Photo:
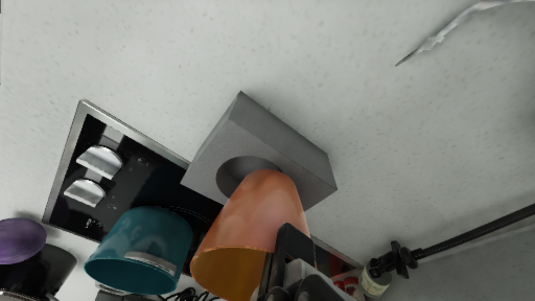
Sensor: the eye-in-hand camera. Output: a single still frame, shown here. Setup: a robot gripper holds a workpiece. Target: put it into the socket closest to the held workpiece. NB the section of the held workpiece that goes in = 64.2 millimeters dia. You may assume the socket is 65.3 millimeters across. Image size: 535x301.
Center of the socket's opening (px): [251, 183]
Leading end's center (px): [269, 189]
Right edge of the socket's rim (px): [286, 187]
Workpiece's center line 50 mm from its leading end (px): [260, 239]
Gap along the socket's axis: 2.5 mm
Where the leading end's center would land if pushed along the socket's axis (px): [269, 187]
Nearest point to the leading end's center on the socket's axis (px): [250, 185]
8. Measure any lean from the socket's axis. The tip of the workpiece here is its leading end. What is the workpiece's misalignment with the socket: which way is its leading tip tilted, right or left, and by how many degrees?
Right, 4.5 degrees
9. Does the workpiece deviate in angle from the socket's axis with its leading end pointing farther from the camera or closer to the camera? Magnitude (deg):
Farther, 1.7°
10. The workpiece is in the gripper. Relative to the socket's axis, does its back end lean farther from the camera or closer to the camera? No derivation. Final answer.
Closer
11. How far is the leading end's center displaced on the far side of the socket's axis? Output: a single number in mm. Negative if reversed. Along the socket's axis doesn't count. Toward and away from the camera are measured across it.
2.5
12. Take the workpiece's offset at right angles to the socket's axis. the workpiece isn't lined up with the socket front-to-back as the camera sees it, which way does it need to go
forward, toward the camera
